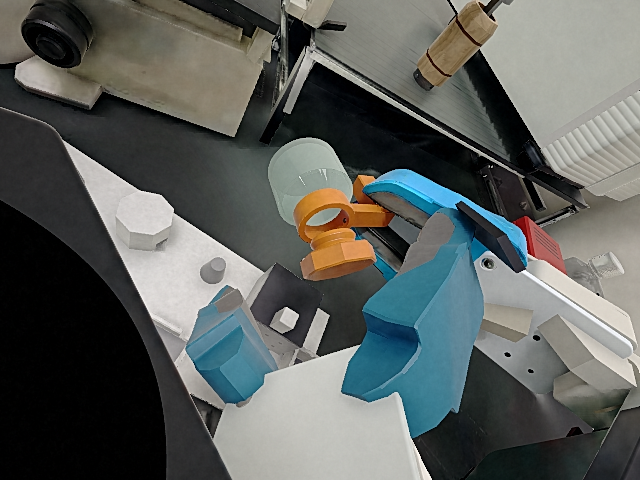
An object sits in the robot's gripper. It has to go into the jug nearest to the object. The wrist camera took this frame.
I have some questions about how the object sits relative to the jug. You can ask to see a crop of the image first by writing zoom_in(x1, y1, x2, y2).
zoom_in(270, 200, 380, 310)
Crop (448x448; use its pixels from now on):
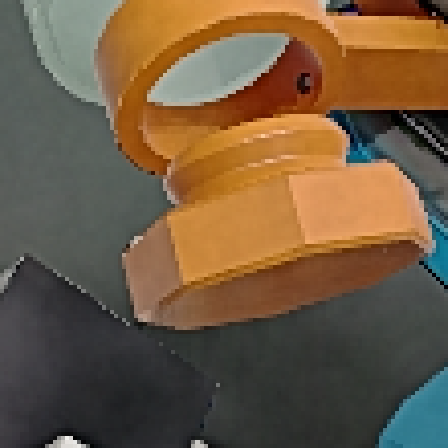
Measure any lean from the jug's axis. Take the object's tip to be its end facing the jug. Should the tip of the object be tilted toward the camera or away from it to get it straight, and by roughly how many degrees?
Away from the camera, 18.4°
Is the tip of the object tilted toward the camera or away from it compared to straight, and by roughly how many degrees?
Toward the camera, 18.4°
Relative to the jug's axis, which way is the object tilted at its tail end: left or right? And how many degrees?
Left, 7.9°
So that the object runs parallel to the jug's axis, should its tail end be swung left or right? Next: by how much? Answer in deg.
Right, 7.9°
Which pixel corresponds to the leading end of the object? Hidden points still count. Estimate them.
[251, 149]
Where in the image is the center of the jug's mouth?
[233, 102]
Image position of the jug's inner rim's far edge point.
[255, 152]
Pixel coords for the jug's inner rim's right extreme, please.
[321, 63]
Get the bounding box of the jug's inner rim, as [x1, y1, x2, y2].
[141, 32, 322, 164]
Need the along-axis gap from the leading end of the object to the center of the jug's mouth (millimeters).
10.1 mm
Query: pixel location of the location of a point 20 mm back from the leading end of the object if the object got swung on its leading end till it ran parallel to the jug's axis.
[295, 249]
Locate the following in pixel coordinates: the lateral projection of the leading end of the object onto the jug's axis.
[253, 148]
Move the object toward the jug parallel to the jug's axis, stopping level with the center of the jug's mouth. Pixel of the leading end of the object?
[231, 103]
